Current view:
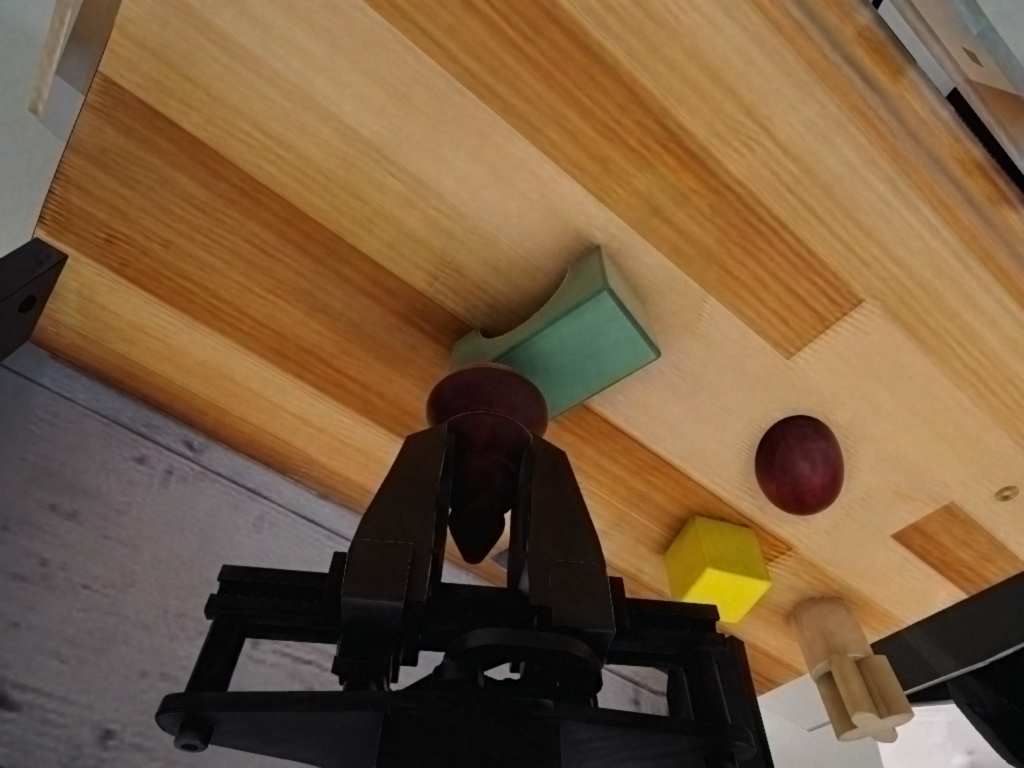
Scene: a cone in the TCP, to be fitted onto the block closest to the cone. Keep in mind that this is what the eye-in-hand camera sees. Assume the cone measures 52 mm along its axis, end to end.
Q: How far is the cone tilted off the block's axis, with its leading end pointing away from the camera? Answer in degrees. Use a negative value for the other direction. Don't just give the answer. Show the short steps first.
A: Leading end at (488, 399)
50 mm back along its center line: (473, 554)
If it were straight, that would be at (475, 537)
The difference has a component of 18.2 px further from the camera
At about 2.96 px/mm, that's 18.2 / 2.96 = 6.1 mm
Its back end leans asin(6.1 / 50) = 7° that way, so its leading end points nearer to the camera
So: -7

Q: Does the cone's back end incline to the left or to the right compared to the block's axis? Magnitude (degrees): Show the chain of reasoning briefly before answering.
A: Leading end at (488, 399)
50 mm back along its center line: (473, 554)
If it were straight, that would be at (475, 537)
The difference has a component of 2.2 px to the left
At about 4.49 px/mm, that's 2.2 / 4.49 = 0.5 mm
Its back end leans asin(0.5 / 50) = 1° that way, so its leading end points to the right
So: 1° left

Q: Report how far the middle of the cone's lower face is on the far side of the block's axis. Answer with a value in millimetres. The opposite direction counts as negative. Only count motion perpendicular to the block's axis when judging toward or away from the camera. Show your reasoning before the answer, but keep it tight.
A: Leading end at (488, 399), block at (550, 375)
Gap along the axis ≈ 12.5 mm
Pushed straight on, it lands at (491, 374)
Its miss has a component of 1.1 px further from the camera
Scale that way ≈ 2.73 px/mm
Offset = 1.1 / 2.73 = 0.4 mm
So: +0.4

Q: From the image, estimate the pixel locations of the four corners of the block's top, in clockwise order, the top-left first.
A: (441, 392), (608, 284), (664, 357), (502, 450)

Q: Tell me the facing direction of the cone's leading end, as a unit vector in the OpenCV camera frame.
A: [0.04, -0.68, 0.73]

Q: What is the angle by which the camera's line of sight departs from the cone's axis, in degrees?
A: 44

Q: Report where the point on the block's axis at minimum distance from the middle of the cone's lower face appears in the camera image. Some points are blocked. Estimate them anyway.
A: (550, 400)

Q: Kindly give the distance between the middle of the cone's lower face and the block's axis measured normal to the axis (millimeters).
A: 17.6

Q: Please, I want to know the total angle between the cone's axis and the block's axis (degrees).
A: 7
